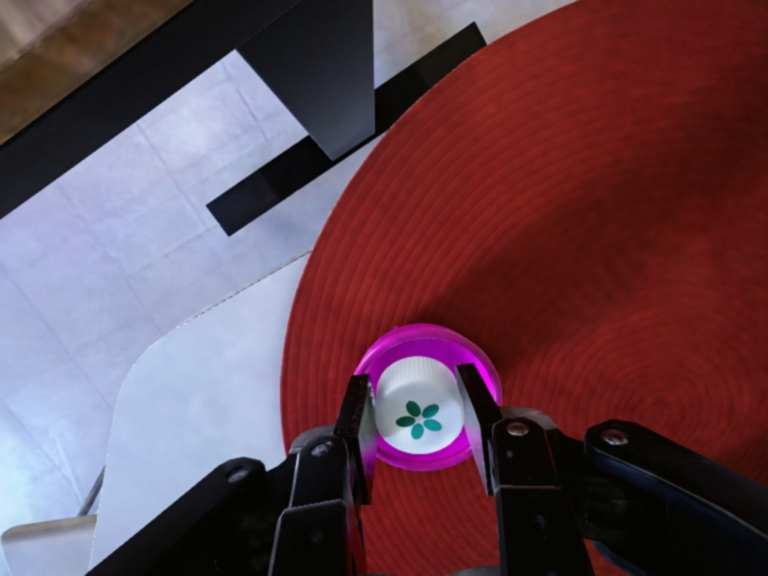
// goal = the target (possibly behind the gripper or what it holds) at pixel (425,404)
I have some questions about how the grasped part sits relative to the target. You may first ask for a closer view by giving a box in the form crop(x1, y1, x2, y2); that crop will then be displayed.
crop(250, 250, 540, 540)
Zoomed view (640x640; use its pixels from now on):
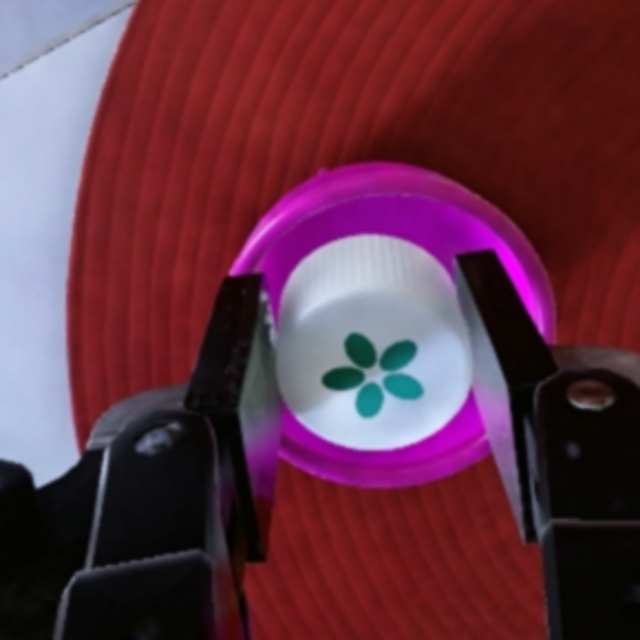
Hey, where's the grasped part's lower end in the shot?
(368, 311)
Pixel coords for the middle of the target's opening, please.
(387, 341)
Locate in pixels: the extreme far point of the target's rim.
(419, 473)
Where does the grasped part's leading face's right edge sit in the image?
(457, 294)
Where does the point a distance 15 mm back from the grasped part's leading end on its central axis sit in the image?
(374, 370)
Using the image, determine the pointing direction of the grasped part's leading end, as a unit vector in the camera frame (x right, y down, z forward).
[0.03, -0.33, 0.94]
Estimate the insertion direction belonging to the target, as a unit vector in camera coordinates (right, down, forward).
[-0.02, -0.21, 0.98]
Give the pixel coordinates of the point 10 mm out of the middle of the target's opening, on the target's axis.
(396, 373)
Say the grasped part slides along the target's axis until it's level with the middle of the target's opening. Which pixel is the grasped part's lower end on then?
(365, 297)
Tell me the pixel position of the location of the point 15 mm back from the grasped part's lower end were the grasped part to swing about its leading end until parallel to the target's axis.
(379, 359)
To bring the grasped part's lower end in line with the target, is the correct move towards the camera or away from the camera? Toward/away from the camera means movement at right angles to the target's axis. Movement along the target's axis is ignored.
Away
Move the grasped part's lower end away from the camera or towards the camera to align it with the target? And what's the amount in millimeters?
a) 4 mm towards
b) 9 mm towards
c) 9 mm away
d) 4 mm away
c
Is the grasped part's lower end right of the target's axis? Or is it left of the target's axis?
Left
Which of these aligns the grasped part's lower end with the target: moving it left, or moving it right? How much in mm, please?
Right, 2 mm
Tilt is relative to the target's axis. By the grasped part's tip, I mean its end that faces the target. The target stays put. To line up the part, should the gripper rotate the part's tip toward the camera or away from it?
Rotate the tip 6° away from the camera.
